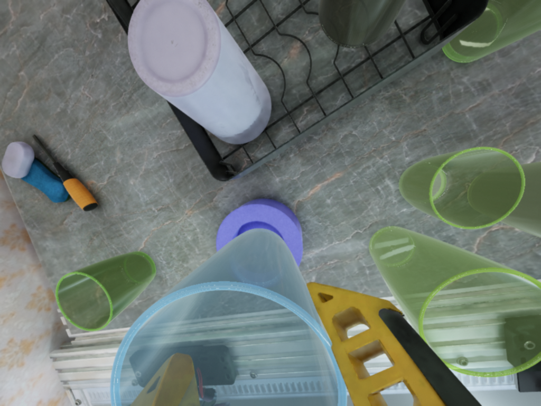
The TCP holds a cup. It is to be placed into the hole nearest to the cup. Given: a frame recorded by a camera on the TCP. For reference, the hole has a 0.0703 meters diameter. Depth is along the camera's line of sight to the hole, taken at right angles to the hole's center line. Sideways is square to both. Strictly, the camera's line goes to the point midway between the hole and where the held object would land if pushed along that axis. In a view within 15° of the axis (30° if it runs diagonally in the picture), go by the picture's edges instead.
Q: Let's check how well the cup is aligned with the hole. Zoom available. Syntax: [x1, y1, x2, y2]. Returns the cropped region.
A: [130, 126, 410, 406]
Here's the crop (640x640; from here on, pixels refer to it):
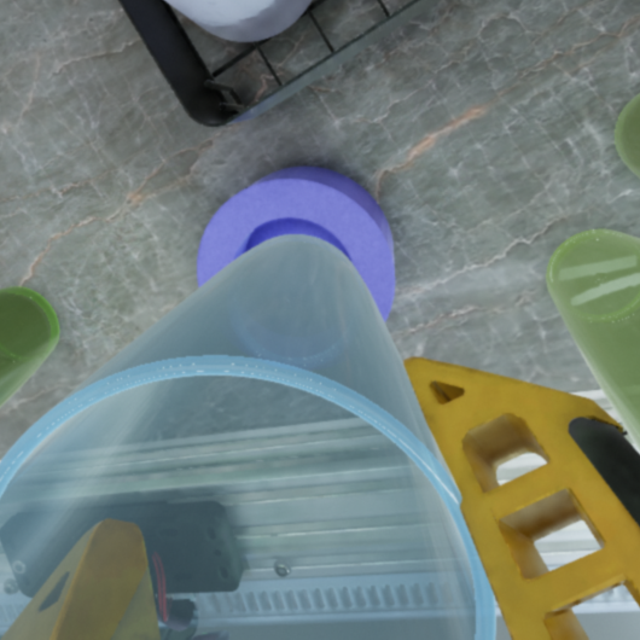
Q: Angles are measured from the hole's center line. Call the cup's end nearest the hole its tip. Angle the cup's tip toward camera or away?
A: toward
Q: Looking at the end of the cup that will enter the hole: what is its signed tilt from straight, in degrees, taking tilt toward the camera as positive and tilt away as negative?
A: -8°
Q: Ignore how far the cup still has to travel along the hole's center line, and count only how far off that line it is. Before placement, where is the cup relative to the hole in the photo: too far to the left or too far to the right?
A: It's too far to the right.
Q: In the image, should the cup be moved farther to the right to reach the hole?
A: No
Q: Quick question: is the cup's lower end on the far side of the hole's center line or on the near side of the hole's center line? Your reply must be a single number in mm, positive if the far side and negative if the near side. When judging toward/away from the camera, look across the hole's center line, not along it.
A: -9.3
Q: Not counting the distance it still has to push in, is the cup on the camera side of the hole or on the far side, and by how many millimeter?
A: On the camera side, 9.3 mm.
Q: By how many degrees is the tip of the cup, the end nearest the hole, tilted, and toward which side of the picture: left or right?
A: 4° to the left
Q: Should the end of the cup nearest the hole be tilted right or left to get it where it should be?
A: right
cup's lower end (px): (296, 300)
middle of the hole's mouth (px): (292, 278)
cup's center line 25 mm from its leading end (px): (291, 322)
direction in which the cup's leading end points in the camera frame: [0.02, -0.07, 1.00]
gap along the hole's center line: 38.3 mm
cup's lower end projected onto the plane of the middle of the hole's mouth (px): (310, 270)
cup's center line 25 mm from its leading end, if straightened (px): (284, 327)
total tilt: 9°
